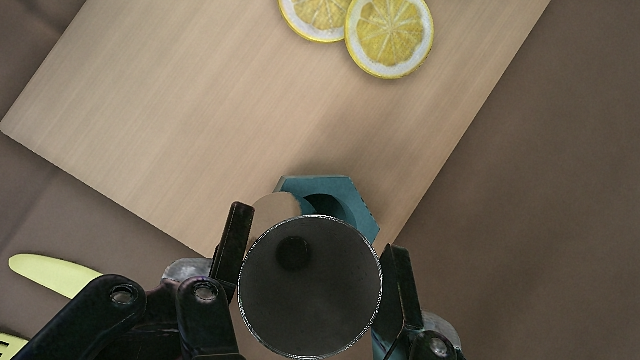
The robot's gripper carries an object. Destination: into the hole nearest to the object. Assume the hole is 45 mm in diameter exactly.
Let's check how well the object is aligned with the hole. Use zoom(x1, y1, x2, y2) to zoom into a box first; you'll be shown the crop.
zoom(130, 60, 430, 360)
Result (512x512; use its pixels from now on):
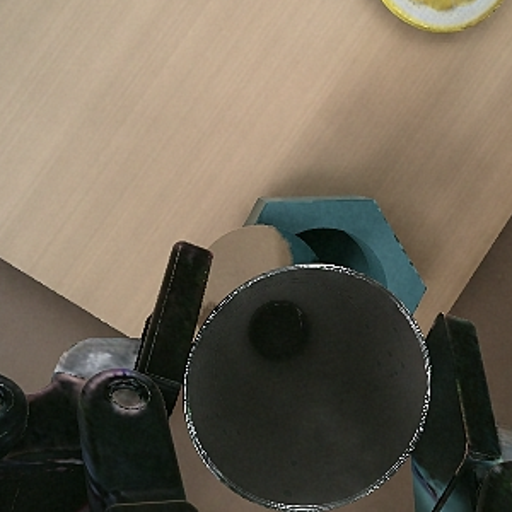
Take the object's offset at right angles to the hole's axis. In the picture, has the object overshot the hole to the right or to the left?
It has overshot to the left.
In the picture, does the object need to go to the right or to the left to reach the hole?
It needs to go to the right.
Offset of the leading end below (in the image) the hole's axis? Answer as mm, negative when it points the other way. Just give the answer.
-2.3
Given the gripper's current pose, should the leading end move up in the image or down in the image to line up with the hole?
Down
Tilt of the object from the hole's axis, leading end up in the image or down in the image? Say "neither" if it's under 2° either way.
neither
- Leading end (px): (258, 293)
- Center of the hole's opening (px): (323, 293)
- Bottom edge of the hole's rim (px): (323, 359)
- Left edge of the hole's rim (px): (256, 295)
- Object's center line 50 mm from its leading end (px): (274, 322)
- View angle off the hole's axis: 13°
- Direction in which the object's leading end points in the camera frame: [-0.16, -0.05, 0.99]
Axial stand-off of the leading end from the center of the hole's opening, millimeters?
Unclear from nearly end-on: roughly 0 to 23 mm. A look from the side would help.
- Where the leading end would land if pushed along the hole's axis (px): (256, 288)
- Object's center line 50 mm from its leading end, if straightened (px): (275, 322)
